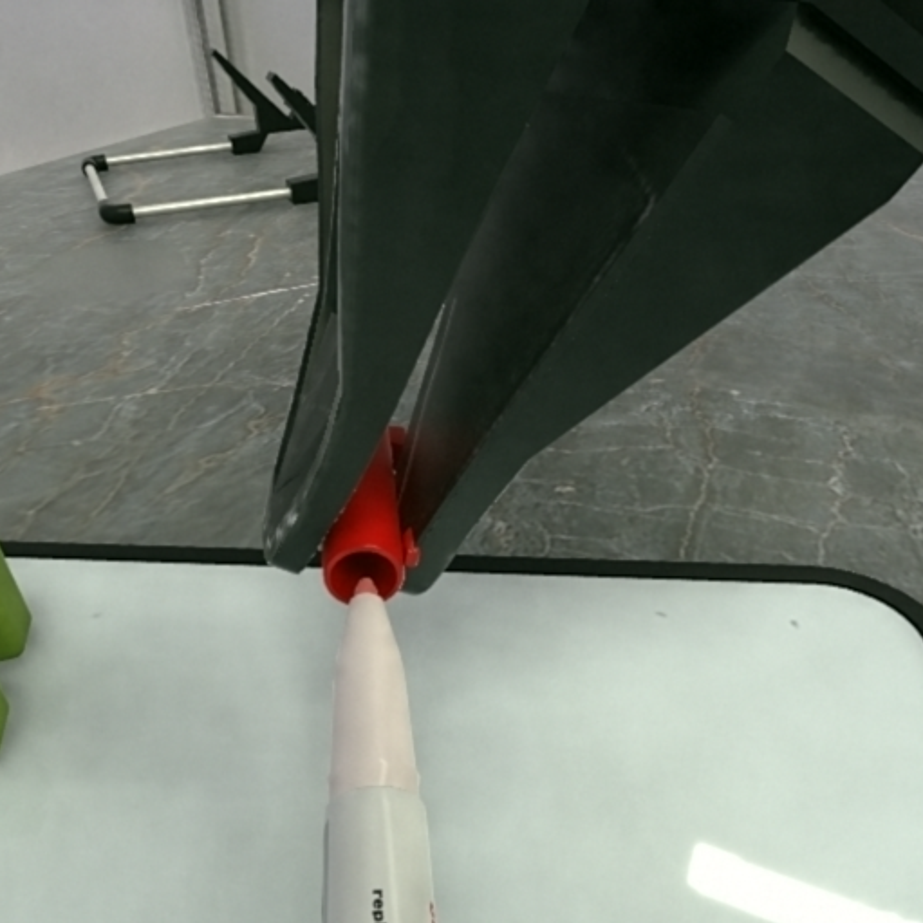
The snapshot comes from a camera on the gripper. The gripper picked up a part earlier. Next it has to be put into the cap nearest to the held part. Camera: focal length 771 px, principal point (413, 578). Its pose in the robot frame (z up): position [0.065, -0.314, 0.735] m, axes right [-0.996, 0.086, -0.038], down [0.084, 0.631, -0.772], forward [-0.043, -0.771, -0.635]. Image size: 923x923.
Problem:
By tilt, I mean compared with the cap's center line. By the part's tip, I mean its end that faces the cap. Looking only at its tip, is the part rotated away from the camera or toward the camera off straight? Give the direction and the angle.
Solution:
Toward the camera, 4°

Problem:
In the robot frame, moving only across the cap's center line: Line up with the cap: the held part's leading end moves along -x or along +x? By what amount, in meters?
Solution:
0.000 m

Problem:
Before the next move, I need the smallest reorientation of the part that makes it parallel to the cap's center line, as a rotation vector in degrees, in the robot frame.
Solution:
[4, 0, 1]

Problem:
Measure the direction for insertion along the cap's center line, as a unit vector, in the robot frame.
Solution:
[0.00, -1.00, 0.02]
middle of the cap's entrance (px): (363, 577)
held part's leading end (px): (365, 580)
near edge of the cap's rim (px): (362, 550)
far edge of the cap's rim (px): (365, 603)
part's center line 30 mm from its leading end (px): (374, 787)
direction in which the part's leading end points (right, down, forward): [-0.07, -0.69, 0.72]
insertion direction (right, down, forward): [-0.09, -0.64, 0.76]

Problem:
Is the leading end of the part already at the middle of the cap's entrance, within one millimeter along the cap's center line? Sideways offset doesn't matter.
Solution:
yes
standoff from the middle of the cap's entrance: 0.000 m
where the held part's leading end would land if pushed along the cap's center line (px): (365, 578)
